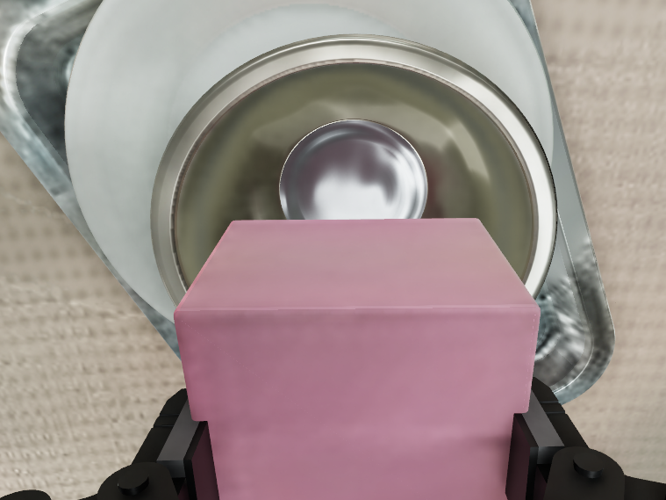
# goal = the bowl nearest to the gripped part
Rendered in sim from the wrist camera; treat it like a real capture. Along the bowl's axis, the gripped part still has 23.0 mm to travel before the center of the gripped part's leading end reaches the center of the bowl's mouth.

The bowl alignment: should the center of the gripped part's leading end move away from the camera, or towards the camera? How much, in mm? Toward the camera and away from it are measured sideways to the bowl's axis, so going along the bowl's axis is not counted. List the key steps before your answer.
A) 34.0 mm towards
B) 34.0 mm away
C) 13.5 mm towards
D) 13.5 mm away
Leading end at (359, 324), bowl at (355, 252)
Gap along the axis ≈ 23.0 mm
Pushed straight in, it lands at (357, 286)
Its miss has a component of 34.0 px away from the camera
Scale that way ≈ 2.52 px/mm
Offset = 34.0 / 2.52 = 13.5 mm
So: C
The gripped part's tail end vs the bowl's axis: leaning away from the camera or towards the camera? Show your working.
If it were straight, the gripped part would be seen about 35° from end-on
It's seen about 30° from end-on
Its tail end leans 35 - 30 = 5° towards the camera, so its leading end points away from the camera
So: Towards
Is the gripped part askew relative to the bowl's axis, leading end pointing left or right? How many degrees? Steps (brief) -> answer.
Leading end at (359, 324)
50 mm back along its center line: (361, 434)
If it were straight, that would be at (363, 450)
The difference has a component of 1.2 px left
At about 4.35 px/mm, that's 1.2 / 4.35 = 0.3 mm
Its tail end leans asin(0.3 / 50) = 0° that way
So: 0 degrees
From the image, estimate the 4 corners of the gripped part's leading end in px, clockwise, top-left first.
(230, 219), (479, 211), (467, 414), (255, 421)
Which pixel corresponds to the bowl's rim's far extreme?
(361, 391)
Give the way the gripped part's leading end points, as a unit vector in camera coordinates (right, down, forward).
[-0.02, -0.38, 0.92]
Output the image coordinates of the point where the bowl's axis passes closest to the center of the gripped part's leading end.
(357, 287)
